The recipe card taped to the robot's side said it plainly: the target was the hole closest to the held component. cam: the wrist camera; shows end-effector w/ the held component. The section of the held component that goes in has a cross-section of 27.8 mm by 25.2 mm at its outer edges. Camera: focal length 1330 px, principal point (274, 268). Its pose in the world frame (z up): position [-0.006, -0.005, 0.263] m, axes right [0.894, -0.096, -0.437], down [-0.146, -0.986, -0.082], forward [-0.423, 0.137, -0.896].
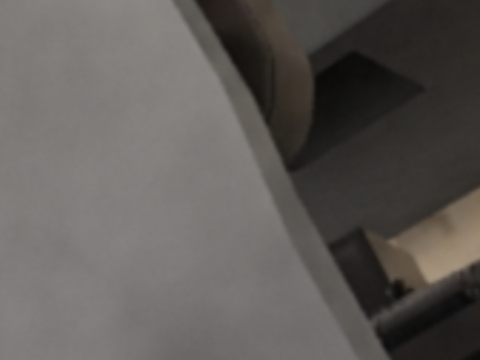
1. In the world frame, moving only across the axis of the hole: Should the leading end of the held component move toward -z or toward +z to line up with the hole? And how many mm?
-z, 3.7 mm
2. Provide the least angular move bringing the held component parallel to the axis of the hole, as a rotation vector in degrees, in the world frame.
[0, 0, 0]
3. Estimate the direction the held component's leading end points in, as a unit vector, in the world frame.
[-0.35, 0.94, 0.00]
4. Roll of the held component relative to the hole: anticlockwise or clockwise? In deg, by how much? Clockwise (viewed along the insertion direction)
Clockwise, 8°
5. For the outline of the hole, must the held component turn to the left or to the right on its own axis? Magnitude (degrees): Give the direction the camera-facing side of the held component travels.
Left, 8°
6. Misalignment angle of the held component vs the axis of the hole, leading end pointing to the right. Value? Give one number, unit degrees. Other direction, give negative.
0
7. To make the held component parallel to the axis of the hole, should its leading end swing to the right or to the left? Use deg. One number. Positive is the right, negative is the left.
0
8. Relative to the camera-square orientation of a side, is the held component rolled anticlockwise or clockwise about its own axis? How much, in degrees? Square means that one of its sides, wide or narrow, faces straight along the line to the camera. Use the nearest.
Anticlockwise, 14°
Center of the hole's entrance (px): (322, 116)
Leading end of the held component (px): (315, 279)
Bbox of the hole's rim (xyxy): [207, 50, 427, 172]
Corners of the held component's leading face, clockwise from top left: (208, 309), (360, 224), (412, 253), (277, 326)
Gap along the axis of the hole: 22.7 mm
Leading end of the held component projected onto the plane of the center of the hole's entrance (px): (254, 148)
